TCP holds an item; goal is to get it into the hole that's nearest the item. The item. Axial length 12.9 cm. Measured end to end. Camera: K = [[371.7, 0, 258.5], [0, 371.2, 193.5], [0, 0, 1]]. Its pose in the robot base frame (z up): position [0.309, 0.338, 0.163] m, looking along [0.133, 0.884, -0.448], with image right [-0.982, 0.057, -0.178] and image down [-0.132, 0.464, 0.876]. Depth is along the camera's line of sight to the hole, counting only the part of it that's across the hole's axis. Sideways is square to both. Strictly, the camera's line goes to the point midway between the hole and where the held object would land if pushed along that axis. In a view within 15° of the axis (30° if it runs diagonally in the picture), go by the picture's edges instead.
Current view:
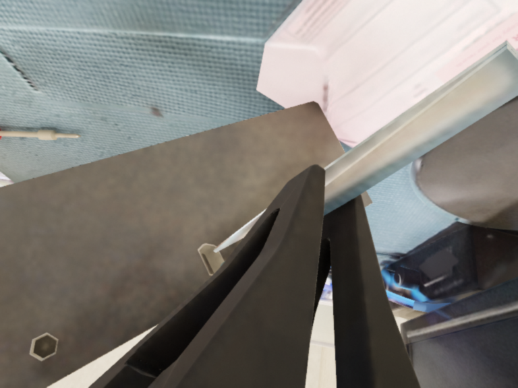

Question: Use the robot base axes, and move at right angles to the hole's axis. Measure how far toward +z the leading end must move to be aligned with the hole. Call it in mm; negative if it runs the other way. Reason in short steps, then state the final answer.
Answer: Move toward the bottom of the picture ≈ -0.1 mm, along [-0.58, 0.34, 0.73]
Move further from the camera ≈ -0.3 mm, along [-0.63, 0.37, -0.68]
z: -0.1 × 0.73 + -0.3 × -0.68 = 0.1 mm
=> 0.1
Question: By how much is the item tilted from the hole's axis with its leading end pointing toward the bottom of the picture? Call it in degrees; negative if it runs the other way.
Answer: 2
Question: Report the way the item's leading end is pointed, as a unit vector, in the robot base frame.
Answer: [0.52, 0.85, 0.07]
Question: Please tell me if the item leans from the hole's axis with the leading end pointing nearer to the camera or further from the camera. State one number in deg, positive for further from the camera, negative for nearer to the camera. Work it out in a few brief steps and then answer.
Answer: Leading end at (218, 258)
50 mm back along its center line: (276, 220)
If it were straight, that would be at (273, 229)
The difference has a component of 6.6 px further from the camera
At about 2.55 px/mm, that's 6.6 / 2.55 = 2.6 mm
Its rear end leans asin(2.6 / 50) = 3° that way, so its leading end points nearer to the camera
=> -3
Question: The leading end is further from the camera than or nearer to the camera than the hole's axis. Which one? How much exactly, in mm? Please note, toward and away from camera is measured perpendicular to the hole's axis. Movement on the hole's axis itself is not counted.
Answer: Further, 0.3 mm
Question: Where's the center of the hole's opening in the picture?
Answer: (213, 260)
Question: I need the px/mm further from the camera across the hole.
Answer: 2.1
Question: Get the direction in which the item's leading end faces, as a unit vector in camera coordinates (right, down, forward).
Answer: [-0.47, 0.39, 0.79]
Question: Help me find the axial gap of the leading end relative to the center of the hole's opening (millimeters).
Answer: 5.3 mm
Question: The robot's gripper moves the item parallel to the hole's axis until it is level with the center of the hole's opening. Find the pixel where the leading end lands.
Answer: (214, 260)
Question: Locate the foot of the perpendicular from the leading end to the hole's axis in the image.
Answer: (217, 258)
